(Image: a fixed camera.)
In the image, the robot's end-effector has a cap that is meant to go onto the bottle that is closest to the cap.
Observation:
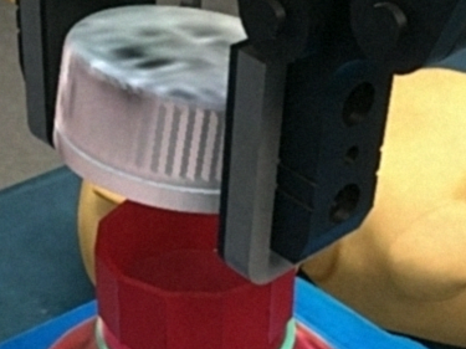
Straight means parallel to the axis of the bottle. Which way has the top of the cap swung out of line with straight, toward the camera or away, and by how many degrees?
Away from the camera, 5°
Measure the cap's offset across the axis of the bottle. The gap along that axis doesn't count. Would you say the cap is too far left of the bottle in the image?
Yes
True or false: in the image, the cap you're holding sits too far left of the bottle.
True
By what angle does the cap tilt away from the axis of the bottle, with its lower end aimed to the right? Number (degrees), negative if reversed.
-8
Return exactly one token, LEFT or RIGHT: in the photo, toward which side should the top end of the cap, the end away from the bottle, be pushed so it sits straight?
LEFT
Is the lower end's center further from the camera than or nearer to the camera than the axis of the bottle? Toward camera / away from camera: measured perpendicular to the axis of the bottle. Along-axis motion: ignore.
nearer
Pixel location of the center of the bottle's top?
(196, 237)
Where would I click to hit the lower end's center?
(182, 150)
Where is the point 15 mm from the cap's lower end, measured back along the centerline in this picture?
(196, 61)
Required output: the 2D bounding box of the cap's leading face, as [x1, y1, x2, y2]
[53, 96, 307, 212]
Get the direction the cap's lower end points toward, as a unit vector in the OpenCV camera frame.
[-0.17, 0.84, 0.51]
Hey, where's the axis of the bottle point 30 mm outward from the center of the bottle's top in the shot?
(196, 75)
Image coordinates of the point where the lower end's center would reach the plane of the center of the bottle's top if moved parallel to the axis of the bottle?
(183, 247)
